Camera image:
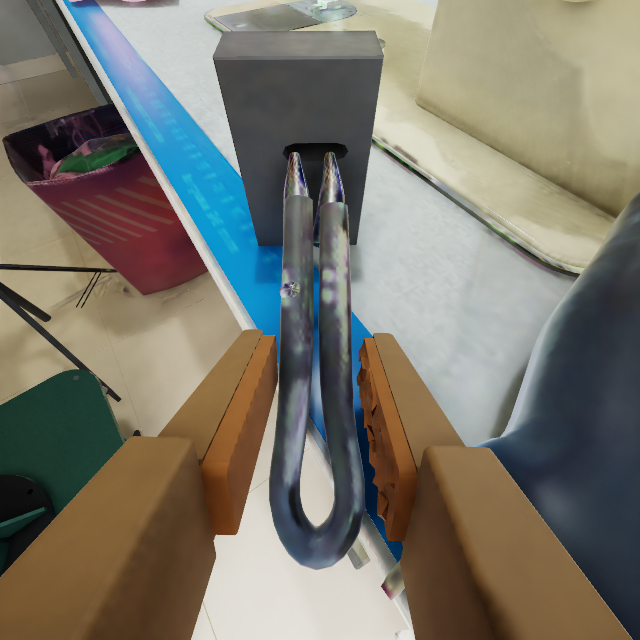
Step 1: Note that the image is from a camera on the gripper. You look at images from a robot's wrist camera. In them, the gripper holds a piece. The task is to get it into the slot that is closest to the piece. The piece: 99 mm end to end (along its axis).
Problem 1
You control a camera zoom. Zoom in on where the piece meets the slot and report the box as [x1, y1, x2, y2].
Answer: [180, 50, 440, 310]
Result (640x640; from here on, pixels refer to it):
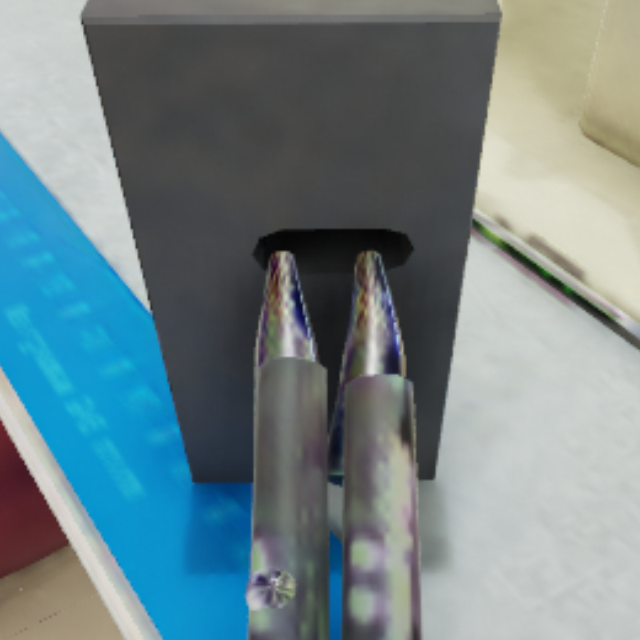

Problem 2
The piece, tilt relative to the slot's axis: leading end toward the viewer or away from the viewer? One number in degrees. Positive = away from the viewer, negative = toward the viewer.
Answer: -18

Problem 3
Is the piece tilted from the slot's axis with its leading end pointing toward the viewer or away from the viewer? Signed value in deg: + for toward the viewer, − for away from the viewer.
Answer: 18

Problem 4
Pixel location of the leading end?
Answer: [325, 252]

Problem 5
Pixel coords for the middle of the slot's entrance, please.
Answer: [333, 252]

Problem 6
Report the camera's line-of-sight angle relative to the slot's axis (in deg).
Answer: 29

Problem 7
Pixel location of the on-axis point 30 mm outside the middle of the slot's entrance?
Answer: [337, 430]

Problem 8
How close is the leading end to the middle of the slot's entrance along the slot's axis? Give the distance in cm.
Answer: 0.1 cm

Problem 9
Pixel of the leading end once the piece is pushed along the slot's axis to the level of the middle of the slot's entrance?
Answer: [325, 248]

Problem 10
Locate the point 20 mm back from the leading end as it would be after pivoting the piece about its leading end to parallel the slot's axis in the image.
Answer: [327, 363]

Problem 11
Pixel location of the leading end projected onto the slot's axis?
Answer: [333, 256]
